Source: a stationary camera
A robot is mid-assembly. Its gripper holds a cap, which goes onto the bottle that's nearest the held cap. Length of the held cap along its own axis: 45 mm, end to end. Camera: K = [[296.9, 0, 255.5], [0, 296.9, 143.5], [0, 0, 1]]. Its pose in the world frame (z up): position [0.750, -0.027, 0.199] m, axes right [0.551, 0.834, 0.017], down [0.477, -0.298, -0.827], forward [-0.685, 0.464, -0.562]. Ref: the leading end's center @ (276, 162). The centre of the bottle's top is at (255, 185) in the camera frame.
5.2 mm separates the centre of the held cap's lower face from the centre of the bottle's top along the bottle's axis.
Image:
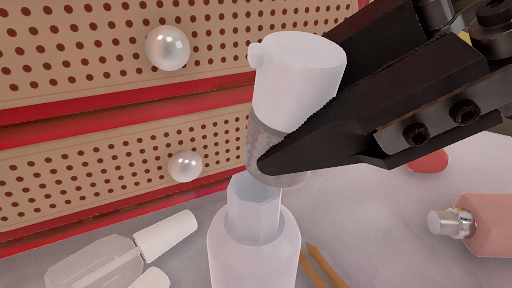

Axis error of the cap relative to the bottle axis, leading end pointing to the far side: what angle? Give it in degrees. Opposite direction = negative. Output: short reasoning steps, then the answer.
Leading end at (276, 162)
30 mm back along its center line: (293, 93)
If it were straight, that would be at (282, 86)
The difference has a component of 4.8 px to the near side
At about 1.34 px/mm, that's 4.8 / 1.34 = 3.6 mm
Its tail end leans asin(3.6 / 30) = 7° that way, so its leading end points to the far side
=> 7
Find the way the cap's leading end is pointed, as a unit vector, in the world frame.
[-0.16, -0.02, -0.99]
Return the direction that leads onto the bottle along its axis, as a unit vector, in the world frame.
[0.00, 0.00, -1.00]
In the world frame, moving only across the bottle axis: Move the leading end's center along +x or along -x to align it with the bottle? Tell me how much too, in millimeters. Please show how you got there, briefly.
Move right ≈ -7.5 mm, along [0.60, 0.80, 0.00]
Move to the far side ≈ -7.3 mm, along [-0.80, 0.60, 0.00]
x: -7.5 × 0.6 + -7.3 × -0.8 = 1.3 mm
=> 1.3 mm +x
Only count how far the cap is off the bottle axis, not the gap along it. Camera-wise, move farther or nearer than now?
Nearer
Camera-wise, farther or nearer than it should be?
Farther
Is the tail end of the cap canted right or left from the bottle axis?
right
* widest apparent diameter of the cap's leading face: 68 px
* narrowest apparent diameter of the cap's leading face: 47 px
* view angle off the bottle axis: 48 degrees
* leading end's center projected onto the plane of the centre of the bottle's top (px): (276, 173)
